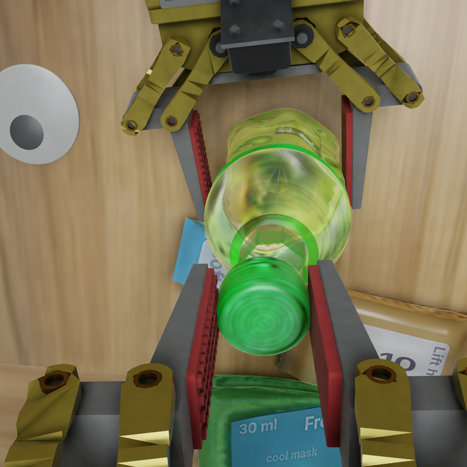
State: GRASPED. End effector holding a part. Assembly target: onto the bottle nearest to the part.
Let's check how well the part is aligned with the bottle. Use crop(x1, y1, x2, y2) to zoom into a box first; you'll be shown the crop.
crop(170, 210, 340, 380)
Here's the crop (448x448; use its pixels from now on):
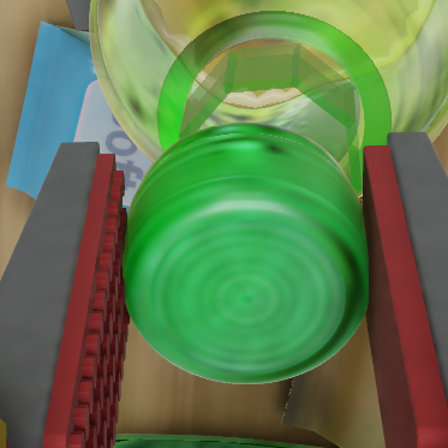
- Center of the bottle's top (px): (270, 162)
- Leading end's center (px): (244, 214)
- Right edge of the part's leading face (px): (355, 220)
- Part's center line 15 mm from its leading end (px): (246, 288)
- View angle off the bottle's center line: 23°
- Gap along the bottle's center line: 4.7 mm
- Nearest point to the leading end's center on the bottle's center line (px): (269, 177)
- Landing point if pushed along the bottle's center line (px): (246, 198)
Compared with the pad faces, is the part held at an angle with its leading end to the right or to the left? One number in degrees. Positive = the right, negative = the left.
0
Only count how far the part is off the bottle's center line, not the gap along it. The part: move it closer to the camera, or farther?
Closer
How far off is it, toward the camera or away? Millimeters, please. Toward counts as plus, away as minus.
-5.4 mm
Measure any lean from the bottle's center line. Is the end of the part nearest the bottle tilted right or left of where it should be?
left
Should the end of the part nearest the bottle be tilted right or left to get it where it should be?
right
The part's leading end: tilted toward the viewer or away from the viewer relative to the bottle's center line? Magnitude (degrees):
Toward, 10°
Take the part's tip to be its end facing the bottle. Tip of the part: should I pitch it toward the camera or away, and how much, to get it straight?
Away, 10°
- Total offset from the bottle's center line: 6.0 mm
